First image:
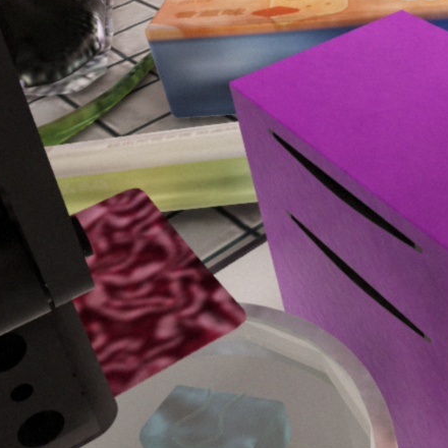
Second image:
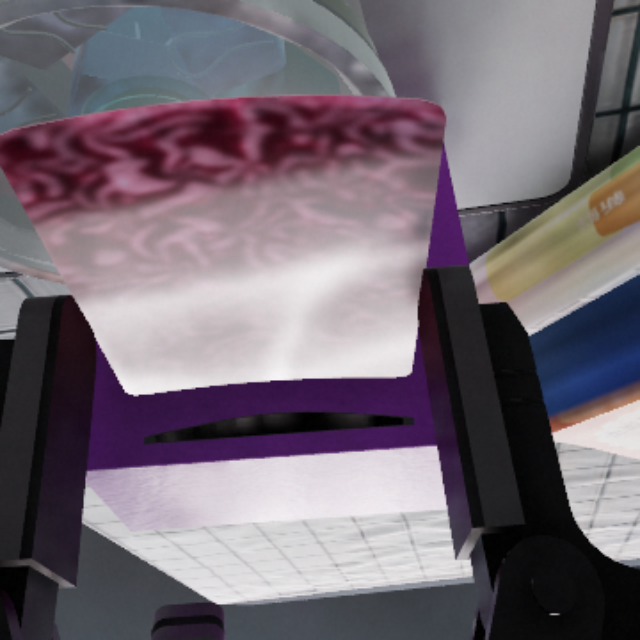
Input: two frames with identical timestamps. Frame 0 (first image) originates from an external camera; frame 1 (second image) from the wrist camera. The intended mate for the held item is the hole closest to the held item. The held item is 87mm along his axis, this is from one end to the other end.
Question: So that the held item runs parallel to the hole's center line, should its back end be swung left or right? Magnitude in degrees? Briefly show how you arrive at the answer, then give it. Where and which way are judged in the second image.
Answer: Leading end at (269, 383)
50 mm back along its center line: (244, 258)
If it were straight, that would be at (240, 264)
The difference has a component of 5.3 px right
At about 6.54 px/mm, that's 5.3 / 6.54 = 0.8 mm
Its back end leans asin(0.8 / 50) = 1° that way, so its leading end points left
So: Left, 1°
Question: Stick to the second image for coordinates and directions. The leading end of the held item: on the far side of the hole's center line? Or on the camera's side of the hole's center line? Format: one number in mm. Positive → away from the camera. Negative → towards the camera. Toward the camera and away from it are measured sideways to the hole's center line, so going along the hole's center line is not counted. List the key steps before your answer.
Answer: The second image: leading end at (269, 383), hole at (278, 423)
The first image: leading end at (190, 246), hole at (337, 189)
Let g be the gap along the axis, d the offset away from the second image's camera, and s the offset to the right in the second image
s ≈ 0.1 mm
In the second image it looks 7.6 mm out along the axis: 0.32 g + 0.95 d = 7.6
In the first image it looks 33.0 mm out along the axis: 0.93 g + 0.18 d + 0.33 s = 33.0
Solving: g = 36.3 mm, d = -4.2 mm
So: -4.2
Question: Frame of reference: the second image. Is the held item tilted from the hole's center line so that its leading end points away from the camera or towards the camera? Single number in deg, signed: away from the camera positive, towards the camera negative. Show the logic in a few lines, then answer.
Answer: If it were straight, the held item would be seen about 21° from end-on
It's seen about 22° from end-on
Its back end leans 22 - 21 = 1° away from the camera, so its leading end points towards the camera
So: -1
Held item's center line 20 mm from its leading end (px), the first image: (99, 293)
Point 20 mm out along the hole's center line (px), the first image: (262, 228)
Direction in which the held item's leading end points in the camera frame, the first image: [0.80, -0.43, 0.41]
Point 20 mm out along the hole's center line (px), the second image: (270, 393)
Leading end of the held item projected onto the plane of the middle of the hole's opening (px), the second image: (282, 440)
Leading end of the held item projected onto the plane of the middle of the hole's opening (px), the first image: (332, 173)
